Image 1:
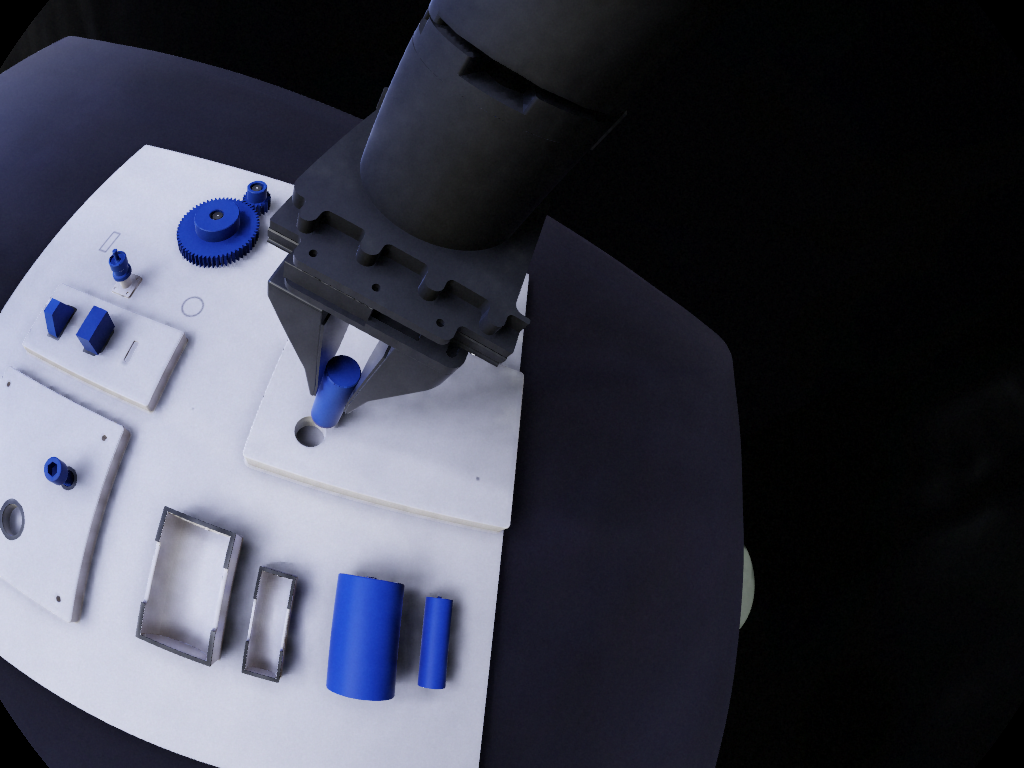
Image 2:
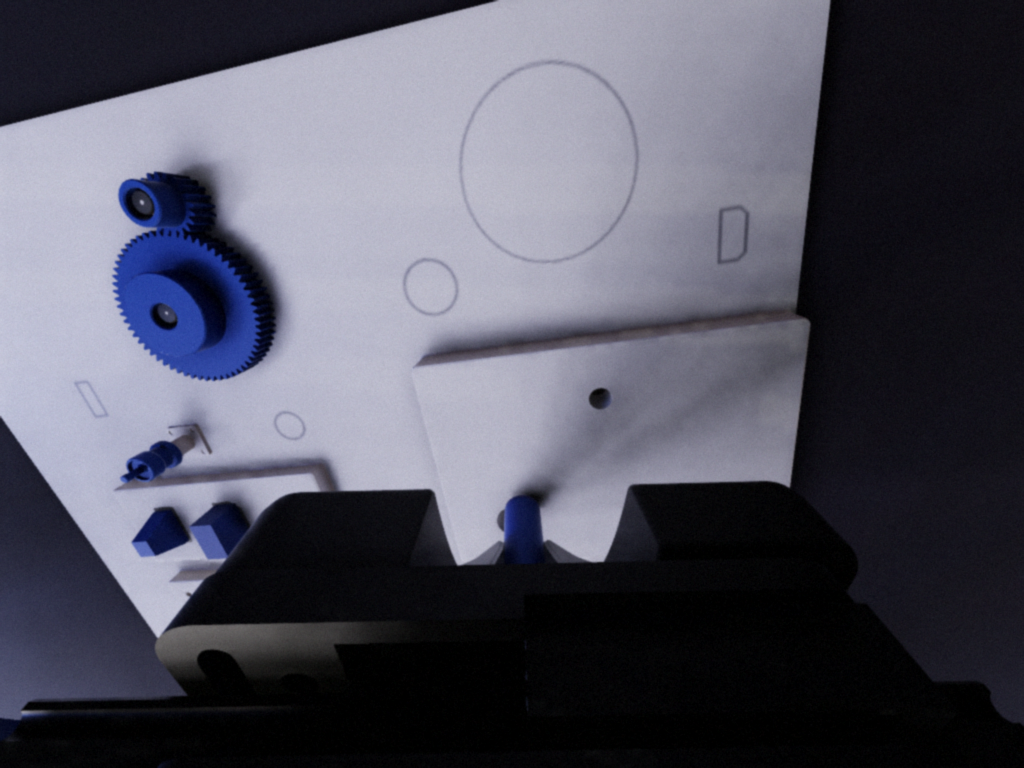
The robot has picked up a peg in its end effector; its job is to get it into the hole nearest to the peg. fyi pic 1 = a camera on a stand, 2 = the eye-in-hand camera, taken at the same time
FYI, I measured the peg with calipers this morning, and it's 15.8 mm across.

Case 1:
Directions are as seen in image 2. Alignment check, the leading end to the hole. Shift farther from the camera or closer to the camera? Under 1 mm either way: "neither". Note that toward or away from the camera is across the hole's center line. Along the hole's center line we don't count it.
Farther
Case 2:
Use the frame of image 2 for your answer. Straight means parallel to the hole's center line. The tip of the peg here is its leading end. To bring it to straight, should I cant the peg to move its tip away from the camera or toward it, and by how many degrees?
Tip toward the camera, 3°
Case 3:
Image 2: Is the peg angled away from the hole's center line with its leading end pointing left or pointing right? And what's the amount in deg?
5° left
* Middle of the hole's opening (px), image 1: [310, 431]
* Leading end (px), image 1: [325, 414]
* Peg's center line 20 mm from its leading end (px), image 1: [331, 398]
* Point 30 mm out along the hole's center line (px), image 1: [311, 409]
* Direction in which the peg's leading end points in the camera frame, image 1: [-0.53, 0.44, 0.72]
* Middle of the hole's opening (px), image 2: [514, 521]
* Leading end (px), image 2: [522, 509]
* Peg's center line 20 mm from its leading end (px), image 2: [523, 541]
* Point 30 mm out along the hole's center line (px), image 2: [509, 574]
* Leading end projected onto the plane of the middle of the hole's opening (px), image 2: [522, 503]
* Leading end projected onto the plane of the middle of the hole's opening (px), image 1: [324, 417]
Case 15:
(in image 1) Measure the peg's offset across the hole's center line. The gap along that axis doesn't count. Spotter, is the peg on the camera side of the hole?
No
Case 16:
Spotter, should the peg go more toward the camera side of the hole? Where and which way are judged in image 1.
Yes
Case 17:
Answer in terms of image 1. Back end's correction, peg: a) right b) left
b
